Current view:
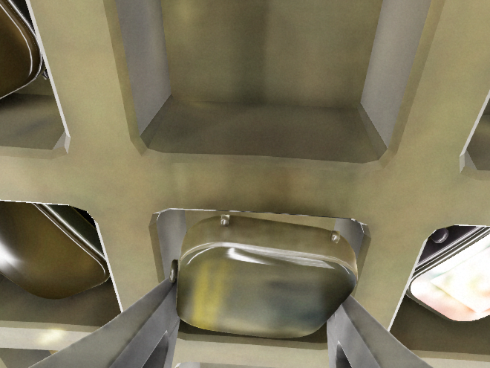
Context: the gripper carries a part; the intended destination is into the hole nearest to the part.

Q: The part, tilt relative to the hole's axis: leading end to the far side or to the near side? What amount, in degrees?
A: 13° to the near side
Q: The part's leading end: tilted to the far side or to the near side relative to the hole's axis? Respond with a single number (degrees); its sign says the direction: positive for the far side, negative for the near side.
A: -13
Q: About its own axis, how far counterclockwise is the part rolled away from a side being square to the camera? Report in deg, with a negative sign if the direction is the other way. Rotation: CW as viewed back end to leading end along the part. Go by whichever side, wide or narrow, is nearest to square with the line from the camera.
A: -10
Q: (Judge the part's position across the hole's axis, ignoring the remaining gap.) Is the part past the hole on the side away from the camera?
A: No
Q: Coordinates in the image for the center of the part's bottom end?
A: (259, 261)
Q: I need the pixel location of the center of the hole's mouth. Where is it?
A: (255, 289)
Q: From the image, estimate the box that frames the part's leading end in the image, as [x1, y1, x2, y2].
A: [187, 204, 355, 302]
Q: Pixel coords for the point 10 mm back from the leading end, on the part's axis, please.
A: (257, 297)
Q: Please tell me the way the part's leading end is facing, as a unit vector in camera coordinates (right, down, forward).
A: [0.06, -0.79, 0.61]
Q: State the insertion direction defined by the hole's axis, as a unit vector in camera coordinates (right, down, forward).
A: [0.06, -0.63, 0.78]
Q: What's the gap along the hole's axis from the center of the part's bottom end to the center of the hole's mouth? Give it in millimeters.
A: 7.9 mm
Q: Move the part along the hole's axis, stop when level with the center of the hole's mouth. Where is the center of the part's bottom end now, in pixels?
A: (260, 240)
